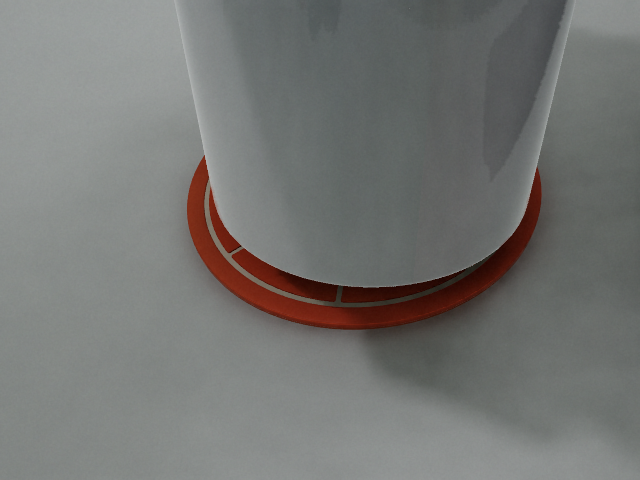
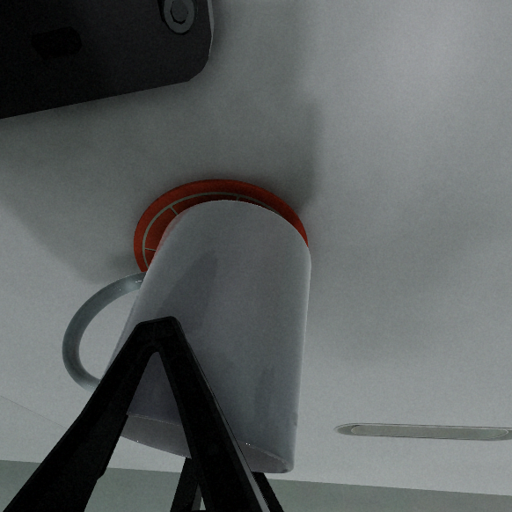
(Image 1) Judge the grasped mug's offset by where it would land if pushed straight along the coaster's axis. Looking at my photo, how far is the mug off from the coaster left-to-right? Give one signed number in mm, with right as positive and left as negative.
+2.4 mm

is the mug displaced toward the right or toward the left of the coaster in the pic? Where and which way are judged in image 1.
toward the right

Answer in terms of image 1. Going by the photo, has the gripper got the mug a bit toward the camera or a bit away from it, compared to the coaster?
A bit toward the camera, 13.9 mm.

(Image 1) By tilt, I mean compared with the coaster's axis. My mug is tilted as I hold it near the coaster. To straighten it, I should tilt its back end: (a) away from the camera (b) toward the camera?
b

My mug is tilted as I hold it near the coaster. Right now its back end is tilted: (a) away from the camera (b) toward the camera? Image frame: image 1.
a

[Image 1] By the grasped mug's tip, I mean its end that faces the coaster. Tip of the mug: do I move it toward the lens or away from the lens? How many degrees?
Away from the lens, 8°

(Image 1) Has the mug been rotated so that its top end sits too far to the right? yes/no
yes

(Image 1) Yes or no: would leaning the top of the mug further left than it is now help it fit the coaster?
yes
